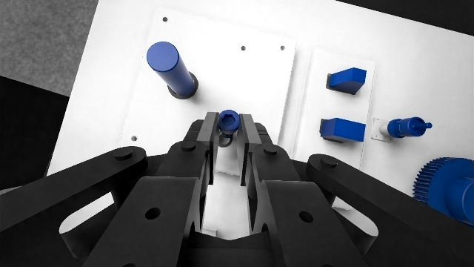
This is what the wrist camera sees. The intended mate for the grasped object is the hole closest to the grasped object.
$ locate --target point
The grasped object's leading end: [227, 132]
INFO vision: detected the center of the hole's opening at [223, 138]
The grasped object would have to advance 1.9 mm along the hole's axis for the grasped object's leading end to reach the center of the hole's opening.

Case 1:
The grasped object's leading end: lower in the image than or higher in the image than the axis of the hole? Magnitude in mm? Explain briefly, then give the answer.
Leading end at [227, 132], hole at [223, 138]
Gap along the axis ≈ 1.9 mm
Pushed straight in, it lands at [227, 133]
Its miss has a component of 5.4 px toward the top of the picture
Scale that way ≈ 1.38 px/mm
Offset = 5.4 / 1.38 = 3.9 mm
So: higher, 3.9 mm

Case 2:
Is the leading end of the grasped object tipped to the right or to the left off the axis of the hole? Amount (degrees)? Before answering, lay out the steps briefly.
Leading end at [227, 132]
20 mm back along its center line: [228, 124]
If it were straight, that would be at [228, 130]
The difference has a component of 0.5 px to the right
At about 1.67 px/mm, that's 0.5 / 1.67 = 0.3 mm
Its top leans asin(0.3 / 20) = 1° that way, so its leading end points to the left
So: left, 1°

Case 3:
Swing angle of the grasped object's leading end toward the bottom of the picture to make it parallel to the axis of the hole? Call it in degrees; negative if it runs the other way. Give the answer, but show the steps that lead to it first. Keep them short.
Leading end at [227, 132]
20 mm back along its center line: [228, 124]
If it were straight, that would be at [228, 130]
The difference has a component of 6.0 px toward the top of the picture
At about 1.66 px/mm, that's 6.0 / 1.66 = 3.6 mm
Its top leans asin(3.6 / 20) = 10° that way, so its leading end points toward the bottom of the picture
So: -10
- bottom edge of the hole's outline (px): [223, 144]
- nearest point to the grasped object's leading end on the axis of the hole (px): [223, 138]
